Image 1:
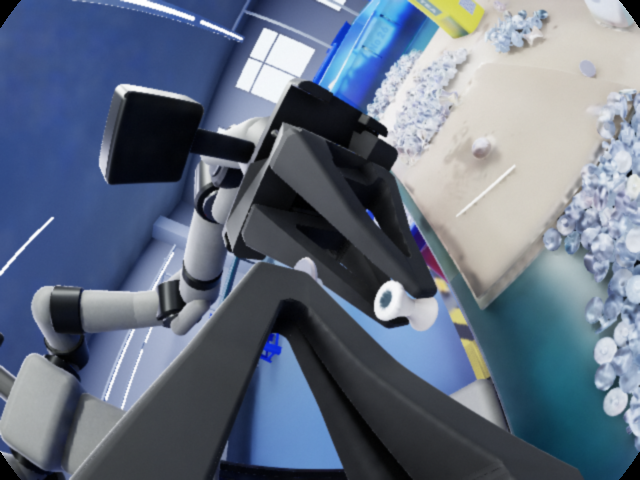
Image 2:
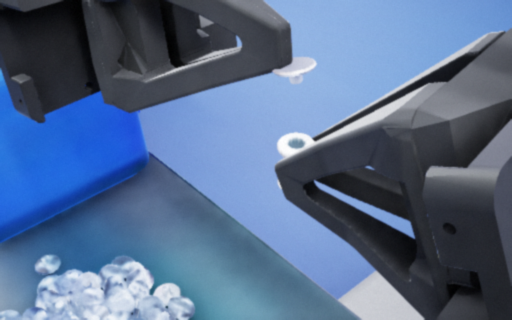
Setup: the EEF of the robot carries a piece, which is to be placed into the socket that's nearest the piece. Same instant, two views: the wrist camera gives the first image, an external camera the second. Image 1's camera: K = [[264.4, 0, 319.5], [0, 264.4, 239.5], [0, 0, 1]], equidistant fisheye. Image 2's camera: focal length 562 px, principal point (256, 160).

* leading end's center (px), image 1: (319, 286)
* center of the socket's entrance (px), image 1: (386, 299)
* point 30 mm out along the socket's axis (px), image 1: (300, 269)
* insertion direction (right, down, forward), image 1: [0.88, 0.36, 0.30]
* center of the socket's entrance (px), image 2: (296, 143)
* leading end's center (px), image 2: (296, 82)
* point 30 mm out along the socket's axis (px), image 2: (296, 67)
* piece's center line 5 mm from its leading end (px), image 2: (294, 68)
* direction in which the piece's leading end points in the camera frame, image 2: [0.17, 0.87, 0.47]
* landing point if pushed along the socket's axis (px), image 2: (296, 139)
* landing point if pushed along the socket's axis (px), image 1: (383, 307)
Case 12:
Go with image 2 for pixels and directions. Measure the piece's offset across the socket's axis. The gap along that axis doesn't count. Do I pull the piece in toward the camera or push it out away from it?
Pull it in toward the camera, 2.6 mm.
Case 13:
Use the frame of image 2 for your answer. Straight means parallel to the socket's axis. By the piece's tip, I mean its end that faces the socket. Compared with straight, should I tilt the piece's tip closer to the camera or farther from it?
Farther from the camera.
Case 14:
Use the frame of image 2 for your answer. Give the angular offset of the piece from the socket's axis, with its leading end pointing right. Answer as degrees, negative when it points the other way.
8
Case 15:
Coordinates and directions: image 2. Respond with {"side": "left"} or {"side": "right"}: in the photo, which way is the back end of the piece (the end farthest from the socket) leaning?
{"side": "left"}
